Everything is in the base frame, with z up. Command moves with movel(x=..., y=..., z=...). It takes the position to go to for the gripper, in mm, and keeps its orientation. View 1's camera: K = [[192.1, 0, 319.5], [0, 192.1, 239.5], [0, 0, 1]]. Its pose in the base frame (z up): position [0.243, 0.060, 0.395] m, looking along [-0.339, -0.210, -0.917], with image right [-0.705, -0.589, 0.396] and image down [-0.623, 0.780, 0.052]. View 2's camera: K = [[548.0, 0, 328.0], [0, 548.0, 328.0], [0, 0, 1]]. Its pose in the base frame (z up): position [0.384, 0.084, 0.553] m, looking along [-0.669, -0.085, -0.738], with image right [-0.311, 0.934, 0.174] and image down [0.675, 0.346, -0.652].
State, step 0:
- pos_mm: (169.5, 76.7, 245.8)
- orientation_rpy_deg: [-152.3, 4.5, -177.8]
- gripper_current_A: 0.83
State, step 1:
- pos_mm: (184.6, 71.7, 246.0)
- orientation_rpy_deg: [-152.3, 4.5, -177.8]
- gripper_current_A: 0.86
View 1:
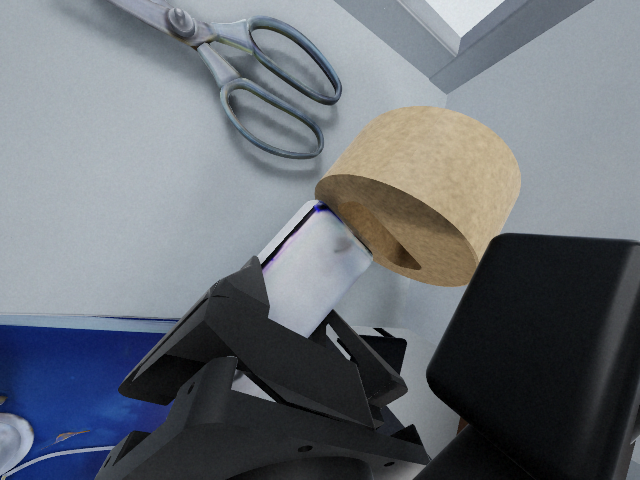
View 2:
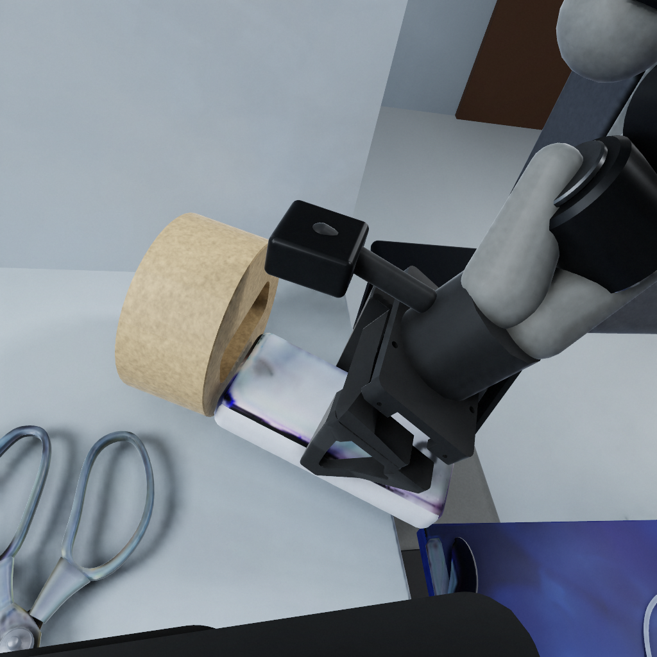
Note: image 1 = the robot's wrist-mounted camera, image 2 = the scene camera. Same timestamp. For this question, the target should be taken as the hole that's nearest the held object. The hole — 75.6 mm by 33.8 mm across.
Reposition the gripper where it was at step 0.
movel(x=169.5, y=76.7, z=245.8)
